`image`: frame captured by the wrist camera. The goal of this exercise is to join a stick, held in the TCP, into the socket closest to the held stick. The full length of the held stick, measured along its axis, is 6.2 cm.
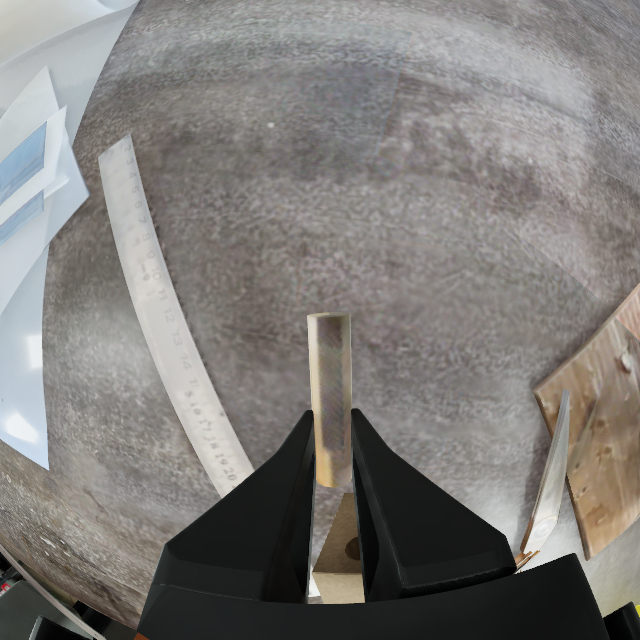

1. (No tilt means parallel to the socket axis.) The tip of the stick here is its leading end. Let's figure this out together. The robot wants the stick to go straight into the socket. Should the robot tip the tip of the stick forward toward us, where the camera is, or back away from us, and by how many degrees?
Forward toward us, 6 degrees.

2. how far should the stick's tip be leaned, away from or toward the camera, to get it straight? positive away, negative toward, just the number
-6°

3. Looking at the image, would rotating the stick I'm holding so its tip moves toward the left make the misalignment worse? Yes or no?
Yes

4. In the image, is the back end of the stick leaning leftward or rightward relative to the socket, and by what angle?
Rightward, 10°

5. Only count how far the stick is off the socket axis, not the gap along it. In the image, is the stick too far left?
Yes

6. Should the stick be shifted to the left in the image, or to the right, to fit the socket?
It should be shifted to the right.

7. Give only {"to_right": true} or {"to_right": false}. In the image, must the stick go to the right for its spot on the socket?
{"to_right": true}

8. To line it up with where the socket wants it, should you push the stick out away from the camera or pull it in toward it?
Pull in

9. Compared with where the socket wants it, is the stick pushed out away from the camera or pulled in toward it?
Pushed out

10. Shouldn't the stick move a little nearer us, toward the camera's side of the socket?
Yes
